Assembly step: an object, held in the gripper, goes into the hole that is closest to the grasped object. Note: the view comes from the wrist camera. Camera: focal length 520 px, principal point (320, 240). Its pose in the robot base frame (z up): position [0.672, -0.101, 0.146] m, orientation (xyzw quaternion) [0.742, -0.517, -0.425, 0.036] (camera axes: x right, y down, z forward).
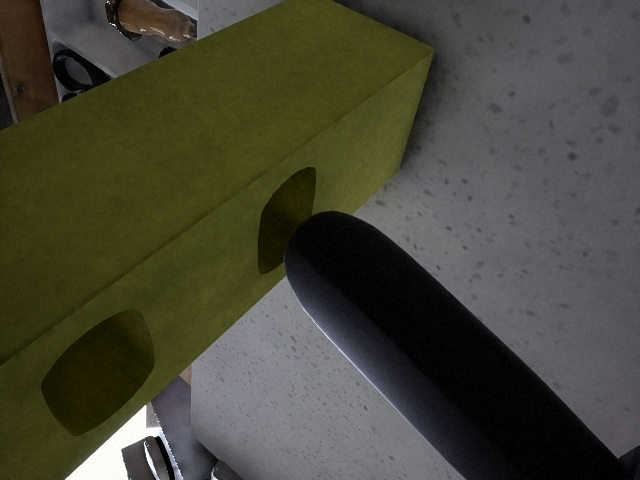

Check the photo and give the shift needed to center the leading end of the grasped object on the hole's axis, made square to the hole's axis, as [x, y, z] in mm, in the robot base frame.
[0.4, 0.0, 0.6]
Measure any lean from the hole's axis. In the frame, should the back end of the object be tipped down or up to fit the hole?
up
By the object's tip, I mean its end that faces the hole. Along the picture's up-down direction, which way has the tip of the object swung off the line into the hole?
Upward
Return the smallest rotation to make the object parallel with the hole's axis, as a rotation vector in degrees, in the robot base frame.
[8, -1, 7]
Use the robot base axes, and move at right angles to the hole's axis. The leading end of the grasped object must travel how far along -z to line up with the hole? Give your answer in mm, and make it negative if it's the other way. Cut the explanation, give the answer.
-0.6
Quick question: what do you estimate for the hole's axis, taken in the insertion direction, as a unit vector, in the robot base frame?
[0.08, 1.00, 0.00]
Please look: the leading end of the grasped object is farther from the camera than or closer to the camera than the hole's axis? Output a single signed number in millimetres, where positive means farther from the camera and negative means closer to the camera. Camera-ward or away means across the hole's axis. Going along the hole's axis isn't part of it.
0.7
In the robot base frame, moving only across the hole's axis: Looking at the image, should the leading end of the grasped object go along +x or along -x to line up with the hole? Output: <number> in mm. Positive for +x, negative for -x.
0.4
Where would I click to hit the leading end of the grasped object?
(297, 229)
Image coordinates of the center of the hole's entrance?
(287, 222)
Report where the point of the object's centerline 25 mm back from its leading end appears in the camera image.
(368, 299)
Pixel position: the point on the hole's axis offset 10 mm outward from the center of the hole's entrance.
(318, 243)
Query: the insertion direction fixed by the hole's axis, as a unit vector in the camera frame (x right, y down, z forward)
[-0.79, -0.52, 0.33]
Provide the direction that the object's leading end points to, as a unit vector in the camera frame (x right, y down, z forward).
[-0.68, -0.66, 0.33]
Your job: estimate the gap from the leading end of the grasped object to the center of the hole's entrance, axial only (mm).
3.1
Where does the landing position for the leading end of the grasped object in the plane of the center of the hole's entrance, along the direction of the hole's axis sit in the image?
(288, 223)
